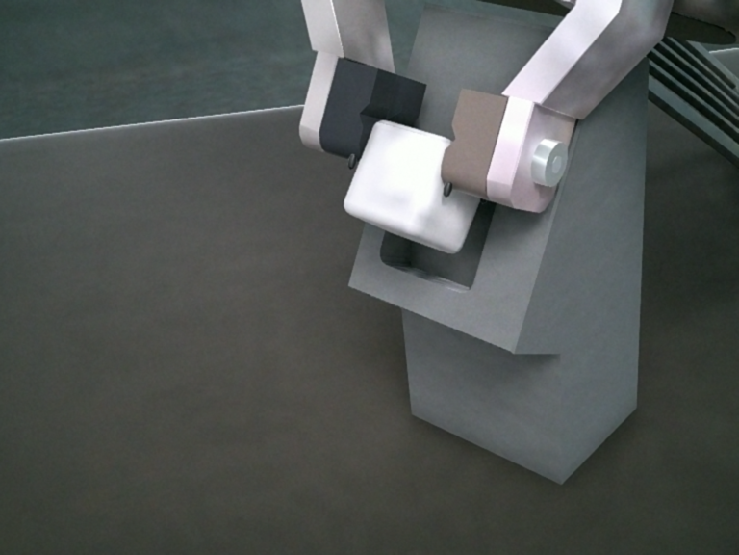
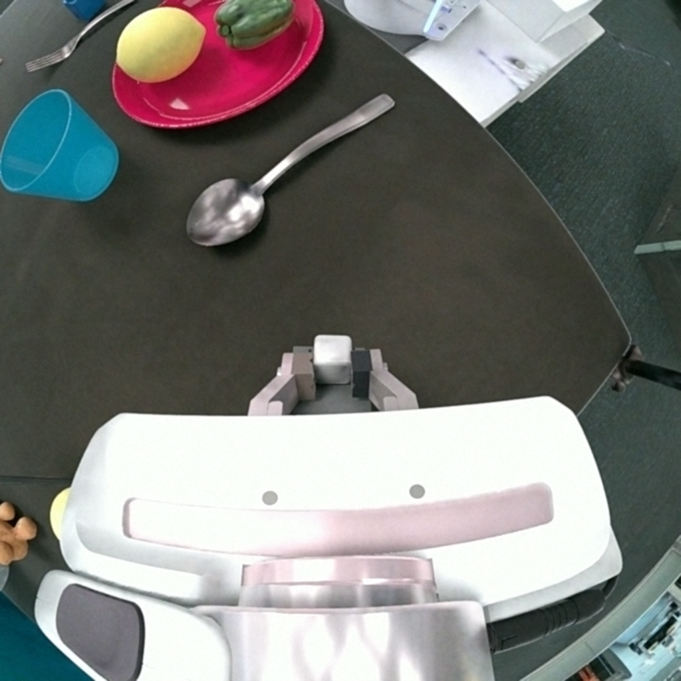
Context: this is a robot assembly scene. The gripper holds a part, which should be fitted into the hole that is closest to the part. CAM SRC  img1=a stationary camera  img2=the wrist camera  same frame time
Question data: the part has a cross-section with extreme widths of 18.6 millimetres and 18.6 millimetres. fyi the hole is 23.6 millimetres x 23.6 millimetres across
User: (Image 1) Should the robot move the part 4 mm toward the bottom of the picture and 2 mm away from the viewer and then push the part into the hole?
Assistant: Not yet. Swing the part's rear end 10 degrees toward the bottom of the picture, pivoting on its leading end. Then make that move, and push it straight in.

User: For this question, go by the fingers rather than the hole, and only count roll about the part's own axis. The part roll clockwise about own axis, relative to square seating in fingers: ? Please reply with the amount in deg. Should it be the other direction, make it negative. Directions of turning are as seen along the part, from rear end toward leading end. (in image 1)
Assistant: 1
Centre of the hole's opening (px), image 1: (437, 221)
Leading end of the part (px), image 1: (442, 200)
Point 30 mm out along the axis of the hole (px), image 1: (342, 206)
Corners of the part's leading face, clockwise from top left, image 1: (424, 145), (497, 167), (462, 258), (390, 232)
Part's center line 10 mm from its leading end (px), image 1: (415, 186)
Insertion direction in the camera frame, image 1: [0.61, 0.05, 0.79]
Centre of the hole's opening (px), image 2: (335, 369)
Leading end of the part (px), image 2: (331, 370)
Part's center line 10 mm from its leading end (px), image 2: (332, 358)
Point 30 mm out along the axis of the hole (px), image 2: (337, 324)
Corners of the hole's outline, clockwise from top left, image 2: (314, 354), (355, 355), (358, 385), (312, 384)
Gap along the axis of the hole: 3 mm
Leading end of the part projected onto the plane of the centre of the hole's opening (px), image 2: (331, 374)
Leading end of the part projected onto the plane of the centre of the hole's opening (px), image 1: (451, 202)

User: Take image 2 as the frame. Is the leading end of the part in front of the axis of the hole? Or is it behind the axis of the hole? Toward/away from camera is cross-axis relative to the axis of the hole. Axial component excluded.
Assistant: In front

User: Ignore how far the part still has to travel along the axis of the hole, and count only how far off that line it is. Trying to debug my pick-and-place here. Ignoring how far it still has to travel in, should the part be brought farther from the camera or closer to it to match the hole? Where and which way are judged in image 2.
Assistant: Farther
